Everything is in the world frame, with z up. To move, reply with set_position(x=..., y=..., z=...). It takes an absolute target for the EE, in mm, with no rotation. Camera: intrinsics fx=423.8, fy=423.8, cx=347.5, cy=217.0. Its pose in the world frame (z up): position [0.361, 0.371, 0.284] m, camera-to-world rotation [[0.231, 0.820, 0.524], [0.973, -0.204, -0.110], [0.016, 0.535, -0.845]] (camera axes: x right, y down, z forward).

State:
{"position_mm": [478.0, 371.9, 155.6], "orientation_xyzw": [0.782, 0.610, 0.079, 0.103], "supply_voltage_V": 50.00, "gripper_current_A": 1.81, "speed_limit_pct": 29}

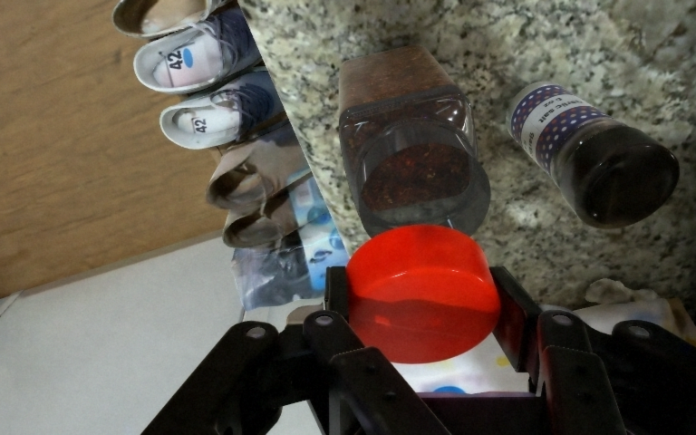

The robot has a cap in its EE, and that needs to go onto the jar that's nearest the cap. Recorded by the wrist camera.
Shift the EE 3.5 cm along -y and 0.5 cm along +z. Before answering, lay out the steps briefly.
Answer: Now at [478.0, 371.9, 155.6]
Move by [0.0, -35.0, 5.0]
x: 478.0 + 0.0 = 478.0
y: 371.9 - 35.0 = 336.9
z: 155.6 + 5.0 = 160.6
Final answer: set_position(x=478.0, y=336.9, z=160.6)
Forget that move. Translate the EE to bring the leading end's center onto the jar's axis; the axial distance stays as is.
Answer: set_position(x=453.6, y=381.3, z=155.6)
